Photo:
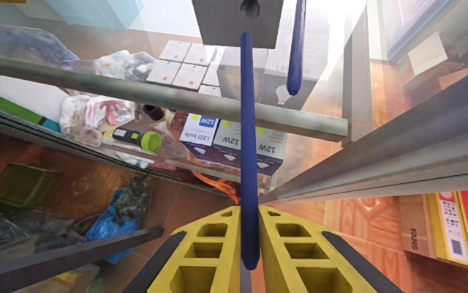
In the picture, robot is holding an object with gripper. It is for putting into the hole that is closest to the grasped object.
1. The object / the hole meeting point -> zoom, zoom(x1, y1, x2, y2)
zoom(180, 0, 300, 120)
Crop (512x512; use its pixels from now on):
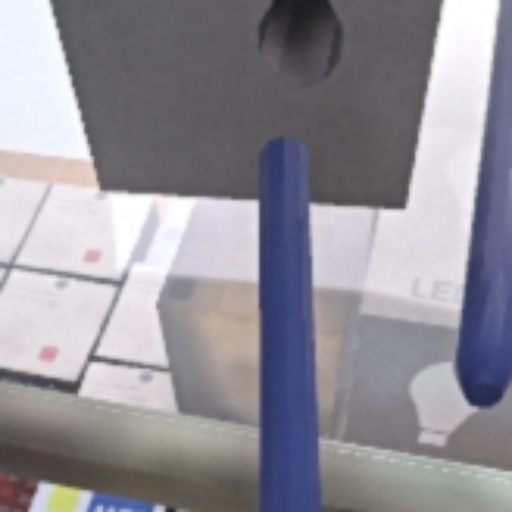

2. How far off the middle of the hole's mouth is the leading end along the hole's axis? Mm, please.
20.0 mm

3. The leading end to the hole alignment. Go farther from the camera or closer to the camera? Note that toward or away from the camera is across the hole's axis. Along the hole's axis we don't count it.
closer

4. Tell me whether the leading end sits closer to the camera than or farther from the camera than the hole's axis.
farther

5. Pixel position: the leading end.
[283, 158]

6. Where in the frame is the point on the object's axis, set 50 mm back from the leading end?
[289, 454]

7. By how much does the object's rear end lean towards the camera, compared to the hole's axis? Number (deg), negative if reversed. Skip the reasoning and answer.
-9

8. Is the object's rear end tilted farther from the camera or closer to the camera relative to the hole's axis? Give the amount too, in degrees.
farther, 9°

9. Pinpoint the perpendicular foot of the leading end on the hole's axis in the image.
[280, 123]

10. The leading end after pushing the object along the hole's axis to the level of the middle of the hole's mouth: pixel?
[302, 78]

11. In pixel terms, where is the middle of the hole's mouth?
[300, 41]
